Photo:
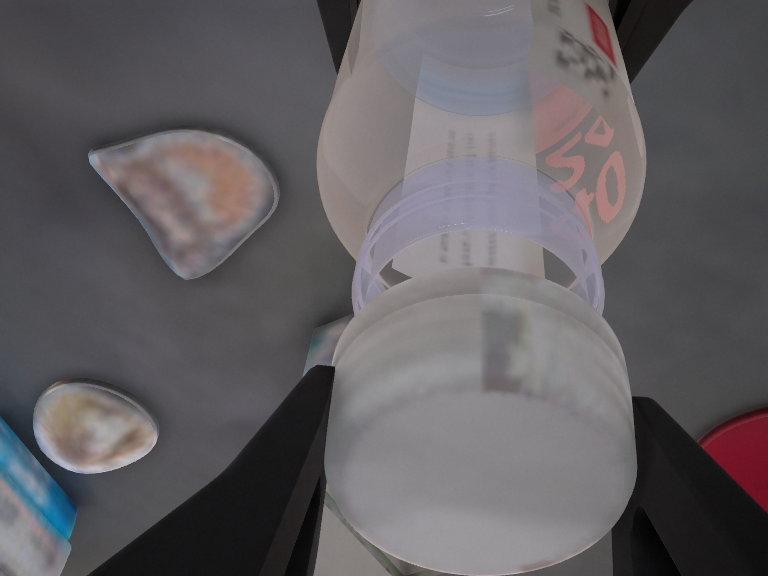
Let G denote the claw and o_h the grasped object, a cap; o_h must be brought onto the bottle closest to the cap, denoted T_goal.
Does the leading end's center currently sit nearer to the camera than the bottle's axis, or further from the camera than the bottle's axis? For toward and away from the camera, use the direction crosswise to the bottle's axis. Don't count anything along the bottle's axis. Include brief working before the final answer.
Leading end at (476, 379), bottle at (475, 326)
Gap along the axis ≈ 3.0 mm
Pushed straight on, it lands at (477, 365)
Its miss has a component of 39.1 px further from the camera
Scale that way ≈ 5.25 px/mm
Offset = 39.1 / 5.25 = 7.4 mm
=> further
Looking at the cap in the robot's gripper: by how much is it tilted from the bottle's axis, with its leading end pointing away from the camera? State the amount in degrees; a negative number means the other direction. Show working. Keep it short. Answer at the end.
If it were straight, the cap would be seen about 43° from end-on
It's seen about 43° from end-on
Its back end leans 43 - 43 = 0°
=> 0
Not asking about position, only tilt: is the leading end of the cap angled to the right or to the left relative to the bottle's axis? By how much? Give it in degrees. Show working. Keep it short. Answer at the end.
Leading end at (476, 379)
20 mm back along its center line: (478, 486)
If it were straight, that would be at (474, 487)
The difference has a component of 3.4 px to the right
At about 7.93 px/mm, that's 3.4 / 7.93 = 0.4 mm
Its back end leans asin(0.4 / 20) = 1° that way, so its leading end points to the left
=> left, 1°
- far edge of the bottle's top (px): (474, 414)
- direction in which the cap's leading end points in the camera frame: [0.07, -0.60, 0.79]
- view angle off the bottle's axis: 40°
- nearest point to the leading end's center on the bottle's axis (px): (475, 340)
